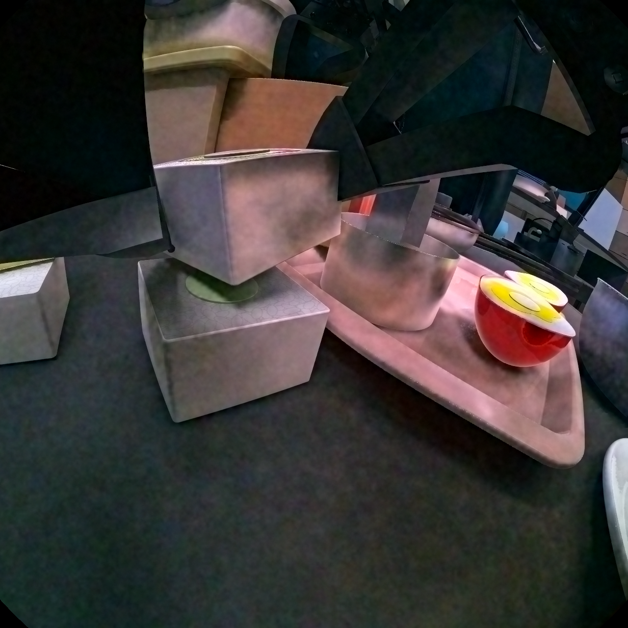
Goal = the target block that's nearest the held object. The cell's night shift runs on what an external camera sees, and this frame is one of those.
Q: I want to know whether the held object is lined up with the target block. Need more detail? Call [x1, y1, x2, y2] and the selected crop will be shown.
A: [70, 90, 400, 420]
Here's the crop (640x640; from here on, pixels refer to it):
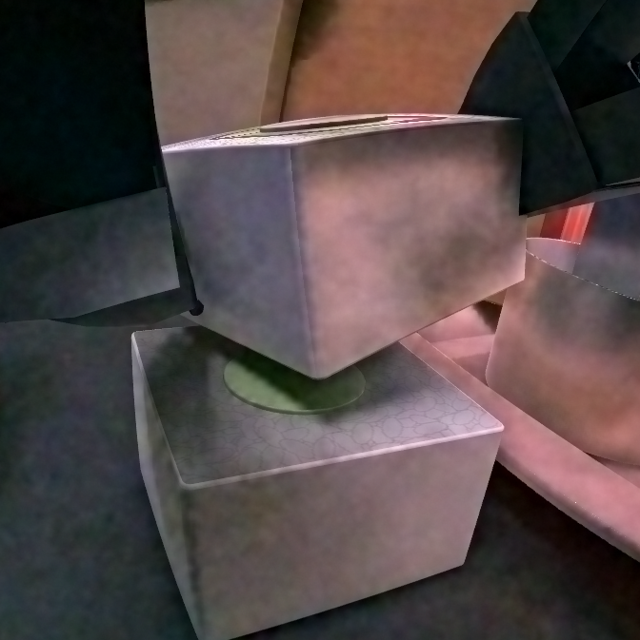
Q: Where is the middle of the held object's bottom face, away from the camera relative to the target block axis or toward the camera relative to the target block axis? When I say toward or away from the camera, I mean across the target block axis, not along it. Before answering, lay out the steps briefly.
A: Bottom at x=337, y=293, target block at x=300, y=369
Gap along the axis ≈ 6.5 mm
Pushed straight on, it lands at x=331, y=336
Its miss has a component of 35.9 px away from the camera
Scale that way ≈ 3.0 px/mm
Offset = 35.9 / 3.0 = 12.0 mm
Answer: away
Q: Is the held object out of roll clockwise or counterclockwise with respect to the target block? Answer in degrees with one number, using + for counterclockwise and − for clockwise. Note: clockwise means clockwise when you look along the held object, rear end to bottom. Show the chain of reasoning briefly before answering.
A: Across its bottom, its midline runs from x=223, y=341 to x=426, y=259
Matched to the target block, that would run from x=209, y=330 to x=447, y=266
So it's rolled about 15° counterclockwise
Answer: 15
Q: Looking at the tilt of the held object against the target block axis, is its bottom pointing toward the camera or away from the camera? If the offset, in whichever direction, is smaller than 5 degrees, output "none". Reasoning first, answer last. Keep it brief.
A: If it were straight, the held object would be seen about 73° from end-on
It's seen about 70° from end-on
Its rear end leans 73 - 70 = 3° toward the camera, so its bottom points away from the camera
Answer: none
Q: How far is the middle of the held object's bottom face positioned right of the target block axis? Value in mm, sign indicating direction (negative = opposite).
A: 3.6
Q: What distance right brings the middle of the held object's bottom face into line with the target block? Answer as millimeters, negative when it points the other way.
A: -3.6
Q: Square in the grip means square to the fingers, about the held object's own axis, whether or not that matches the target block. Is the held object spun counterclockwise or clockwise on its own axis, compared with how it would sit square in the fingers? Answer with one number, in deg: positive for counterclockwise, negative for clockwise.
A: 16
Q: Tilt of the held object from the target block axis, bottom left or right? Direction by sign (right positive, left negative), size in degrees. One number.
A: 13
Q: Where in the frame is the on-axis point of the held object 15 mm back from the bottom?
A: x=327, y=186
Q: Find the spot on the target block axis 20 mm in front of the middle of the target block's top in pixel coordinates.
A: x=321, y=207
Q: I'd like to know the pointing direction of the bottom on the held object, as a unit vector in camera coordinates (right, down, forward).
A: [-0.01, 0.82, 0.58]
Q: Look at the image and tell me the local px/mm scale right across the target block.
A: 8.0
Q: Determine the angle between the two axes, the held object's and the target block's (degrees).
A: 14 degrees
